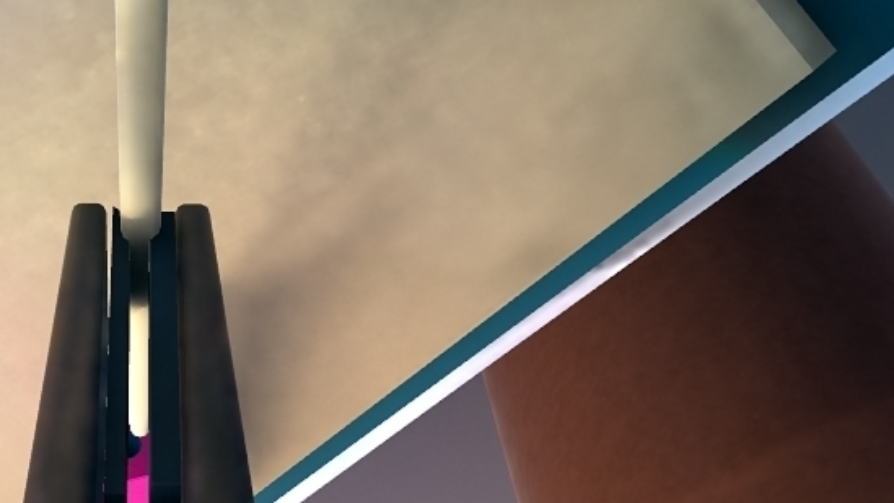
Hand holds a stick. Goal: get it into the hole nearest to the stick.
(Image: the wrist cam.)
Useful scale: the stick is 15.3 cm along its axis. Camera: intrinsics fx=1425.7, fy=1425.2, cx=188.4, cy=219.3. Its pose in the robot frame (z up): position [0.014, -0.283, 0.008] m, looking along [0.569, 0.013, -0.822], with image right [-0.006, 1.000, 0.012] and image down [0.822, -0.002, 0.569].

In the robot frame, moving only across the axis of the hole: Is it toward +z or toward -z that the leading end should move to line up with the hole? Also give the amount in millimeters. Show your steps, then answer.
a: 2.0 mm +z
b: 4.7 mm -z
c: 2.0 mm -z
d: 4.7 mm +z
Move to the right ≈ -2.7 mm, along [-0.01, 1.00, -0.05]
Move further from the camera ≈ 2.2 mm, along [-0.28, -0.05, -0.96]
z: -2.7 × -0.05 + 2.2 × -0.96 = -2.0 mm
Final answer: c

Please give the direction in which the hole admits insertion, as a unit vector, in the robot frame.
[0.96, 0.00, -0.28]

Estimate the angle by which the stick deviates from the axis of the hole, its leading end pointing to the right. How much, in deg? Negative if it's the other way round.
0

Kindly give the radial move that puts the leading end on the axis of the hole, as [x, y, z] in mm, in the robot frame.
[-0.6, -2.8, -2.0]

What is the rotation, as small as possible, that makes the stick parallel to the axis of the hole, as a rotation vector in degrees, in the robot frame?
[0, -15, 1]

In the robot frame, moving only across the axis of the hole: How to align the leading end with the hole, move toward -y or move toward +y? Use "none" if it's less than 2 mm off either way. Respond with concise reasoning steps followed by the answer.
Move to the right ≈ -2.7 mm, along [-0.01, 1.00, -0.05]
Move further from the camera ≈ 2.2 mm, along [-0.28, -0.05, -0.96]
y: -2.7 × 1.0 + 2.2 × -0.05 = -2.8 mm
Final answer: -y

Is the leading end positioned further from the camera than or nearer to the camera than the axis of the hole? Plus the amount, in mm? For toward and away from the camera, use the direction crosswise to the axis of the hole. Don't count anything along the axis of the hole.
nearer, 2.2 mm

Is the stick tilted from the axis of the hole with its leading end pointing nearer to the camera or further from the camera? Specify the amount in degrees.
further, 15°

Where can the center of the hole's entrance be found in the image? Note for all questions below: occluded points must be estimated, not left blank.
(124, 445)

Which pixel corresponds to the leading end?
(140, 428)

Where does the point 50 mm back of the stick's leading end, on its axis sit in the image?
(140, 327)

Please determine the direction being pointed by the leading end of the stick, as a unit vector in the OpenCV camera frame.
[-0.03, 0.41, 0.91]

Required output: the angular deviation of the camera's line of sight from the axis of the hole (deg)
30°

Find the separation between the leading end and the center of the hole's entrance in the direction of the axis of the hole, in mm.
9.1 mm

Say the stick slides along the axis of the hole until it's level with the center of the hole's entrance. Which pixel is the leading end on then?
(140, 455)
